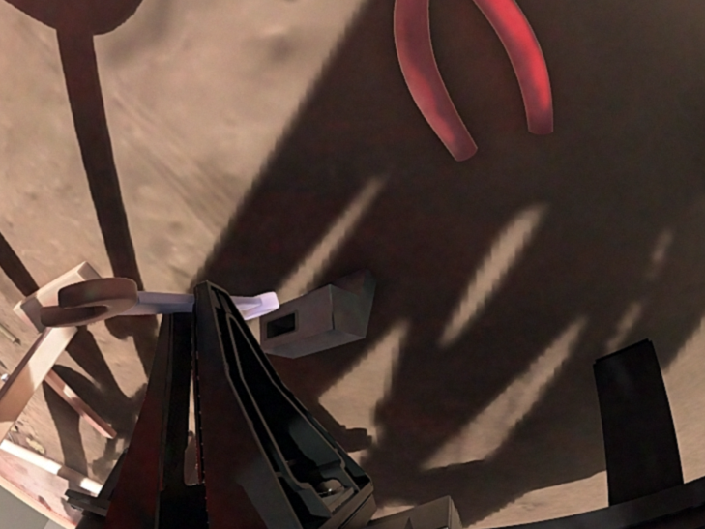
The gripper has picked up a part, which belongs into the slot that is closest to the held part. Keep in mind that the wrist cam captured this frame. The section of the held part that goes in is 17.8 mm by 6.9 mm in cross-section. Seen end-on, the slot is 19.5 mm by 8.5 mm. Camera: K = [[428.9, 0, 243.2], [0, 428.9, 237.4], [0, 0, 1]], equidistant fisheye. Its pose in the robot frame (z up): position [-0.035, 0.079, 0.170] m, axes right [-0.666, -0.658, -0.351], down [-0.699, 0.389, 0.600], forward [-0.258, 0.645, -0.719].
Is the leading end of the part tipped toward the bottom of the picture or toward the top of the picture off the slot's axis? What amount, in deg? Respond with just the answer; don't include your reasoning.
7.0° up
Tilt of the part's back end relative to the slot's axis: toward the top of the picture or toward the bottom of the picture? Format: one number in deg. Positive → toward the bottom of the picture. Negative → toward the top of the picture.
7.0
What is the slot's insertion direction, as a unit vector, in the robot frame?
[-0.87, 0.00, -0.49]
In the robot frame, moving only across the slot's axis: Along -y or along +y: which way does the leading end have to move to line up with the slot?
+y
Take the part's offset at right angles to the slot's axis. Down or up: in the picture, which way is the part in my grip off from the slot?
up
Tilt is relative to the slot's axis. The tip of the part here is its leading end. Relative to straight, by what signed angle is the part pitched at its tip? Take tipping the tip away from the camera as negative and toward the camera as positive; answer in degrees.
-30.1°
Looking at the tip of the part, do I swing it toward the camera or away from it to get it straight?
Toward
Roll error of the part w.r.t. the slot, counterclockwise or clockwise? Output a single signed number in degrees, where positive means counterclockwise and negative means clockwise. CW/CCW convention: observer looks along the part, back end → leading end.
7.9
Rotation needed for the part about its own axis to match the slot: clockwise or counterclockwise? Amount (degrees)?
7.9° clockwise
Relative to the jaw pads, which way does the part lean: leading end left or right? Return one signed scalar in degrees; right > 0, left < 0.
0.5
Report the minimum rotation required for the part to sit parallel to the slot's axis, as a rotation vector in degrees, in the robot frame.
[-11, 20, 20]
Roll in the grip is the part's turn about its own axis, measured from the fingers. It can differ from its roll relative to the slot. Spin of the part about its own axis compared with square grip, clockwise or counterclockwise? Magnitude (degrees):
1.3° clockwise
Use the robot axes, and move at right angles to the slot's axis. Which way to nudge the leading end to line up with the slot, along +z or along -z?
+z
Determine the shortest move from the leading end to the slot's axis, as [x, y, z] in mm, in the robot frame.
[-2.5, 5.7, 4.5]
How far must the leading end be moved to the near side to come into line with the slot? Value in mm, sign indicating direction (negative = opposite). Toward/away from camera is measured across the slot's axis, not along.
-2.7
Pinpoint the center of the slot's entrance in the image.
(280, 326)
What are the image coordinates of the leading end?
(265, 305)
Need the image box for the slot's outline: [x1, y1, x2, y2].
[266, 312, 295, 339]
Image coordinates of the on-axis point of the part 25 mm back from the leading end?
(244, 306)
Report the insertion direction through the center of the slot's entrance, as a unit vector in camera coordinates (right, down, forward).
[0.75, 0.32, 0.58]
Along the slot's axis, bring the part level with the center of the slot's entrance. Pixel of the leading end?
(288, 312)
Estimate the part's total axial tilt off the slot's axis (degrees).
30.9
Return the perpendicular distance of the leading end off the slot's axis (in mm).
7.7
